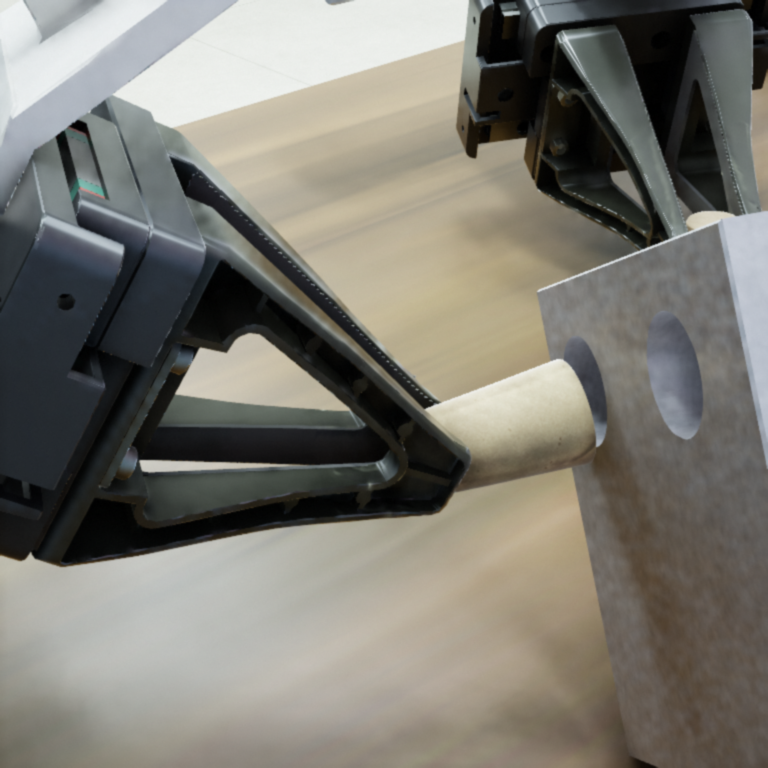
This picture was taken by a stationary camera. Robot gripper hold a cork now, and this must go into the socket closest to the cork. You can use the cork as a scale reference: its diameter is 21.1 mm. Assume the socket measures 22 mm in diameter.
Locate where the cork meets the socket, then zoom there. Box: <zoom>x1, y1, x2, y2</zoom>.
<zoom>430, 270, 720, 560</zoom>
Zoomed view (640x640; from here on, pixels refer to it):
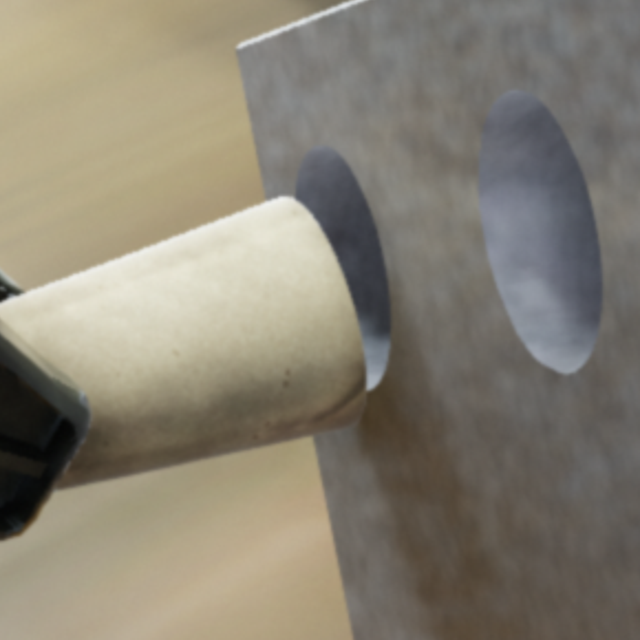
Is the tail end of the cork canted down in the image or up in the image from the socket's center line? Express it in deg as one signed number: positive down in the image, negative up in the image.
5
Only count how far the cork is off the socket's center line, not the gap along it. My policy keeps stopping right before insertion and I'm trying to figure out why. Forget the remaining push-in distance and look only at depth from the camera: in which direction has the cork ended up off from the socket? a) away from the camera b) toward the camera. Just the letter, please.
b
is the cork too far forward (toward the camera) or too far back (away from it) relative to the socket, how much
too far forward, 1.9 mm
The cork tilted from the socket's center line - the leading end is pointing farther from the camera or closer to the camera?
Closer
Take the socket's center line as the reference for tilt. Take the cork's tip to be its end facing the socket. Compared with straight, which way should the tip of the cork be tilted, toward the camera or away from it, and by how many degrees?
Away from the camera, 2°
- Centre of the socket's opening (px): x=341, y=267
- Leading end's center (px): x=318, y=310
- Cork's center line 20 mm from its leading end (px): x=105, y=374
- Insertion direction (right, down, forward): [0.96, -0.18, 0.23]
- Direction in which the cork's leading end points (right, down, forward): [0.94, -0.27, 0.20]
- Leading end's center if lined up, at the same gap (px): x=303, y=275
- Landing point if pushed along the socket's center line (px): x=356, y=303
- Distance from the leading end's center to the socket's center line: 3.8 mm
